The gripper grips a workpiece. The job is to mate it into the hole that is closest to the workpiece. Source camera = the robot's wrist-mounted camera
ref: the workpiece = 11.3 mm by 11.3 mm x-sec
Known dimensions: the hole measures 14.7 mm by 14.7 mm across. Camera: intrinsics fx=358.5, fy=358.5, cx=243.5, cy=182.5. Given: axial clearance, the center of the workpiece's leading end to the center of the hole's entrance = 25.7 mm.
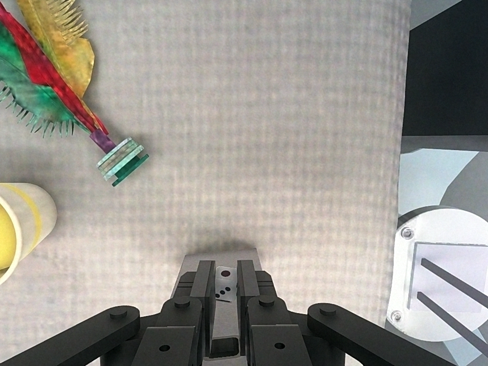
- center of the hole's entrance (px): (222, 347)
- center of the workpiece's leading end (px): (225, 293)
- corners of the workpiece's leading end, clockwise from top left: (217, 283), (240, 286), (234, 304), (210, 300)
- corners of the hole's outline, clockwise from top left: (207, 340), (238, 336), (239, 355), (205, 359)
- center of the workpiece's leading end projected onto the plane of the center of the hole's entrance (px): (231, 346)
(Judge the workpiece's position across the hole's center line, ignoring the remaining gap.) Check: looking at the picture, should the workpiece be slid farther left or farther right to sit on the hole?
Farther left
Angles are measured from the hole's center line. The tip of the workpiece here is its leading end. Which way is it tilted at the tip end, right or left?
left
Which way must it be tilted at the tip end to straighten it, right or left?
right
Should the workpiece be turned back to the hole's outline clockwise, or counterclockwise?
counterclockwise
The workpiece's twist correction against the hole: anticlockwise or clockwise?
The twist correction is anticlockwise.
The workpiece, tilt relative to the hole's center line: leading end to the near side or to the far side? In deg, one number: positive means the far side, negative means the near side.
20
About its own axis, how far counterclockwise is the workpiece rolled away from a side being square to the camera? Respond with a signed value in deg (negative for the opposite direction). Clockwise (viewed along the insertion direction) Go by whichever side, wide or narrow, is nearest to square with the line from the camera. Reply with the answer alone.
-15
